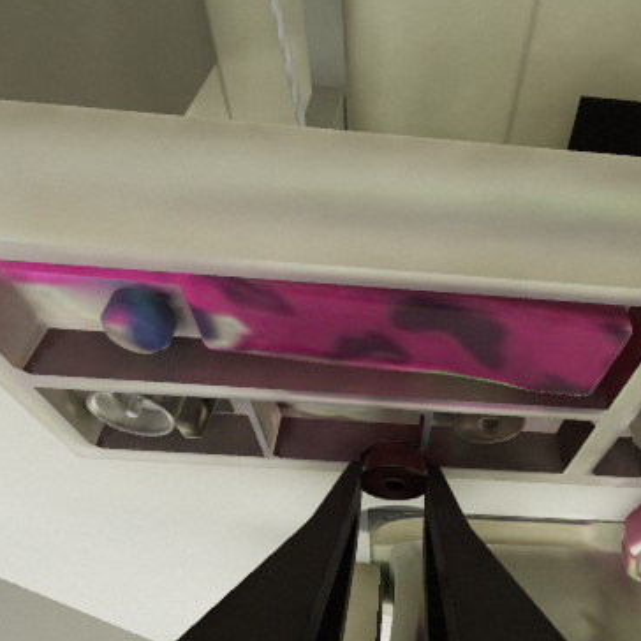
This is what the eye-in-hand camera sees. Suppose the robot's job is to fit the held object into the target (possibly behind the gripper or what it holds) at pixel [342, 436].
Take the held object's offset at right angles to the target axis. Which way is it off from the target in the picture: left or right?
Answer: Right
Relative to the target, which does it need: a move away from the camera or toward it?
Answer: toward
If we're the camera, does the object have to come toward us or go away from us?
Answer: toward us
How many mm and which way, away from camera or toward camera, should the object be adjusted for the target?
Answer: 9.0 mm toward the camera.
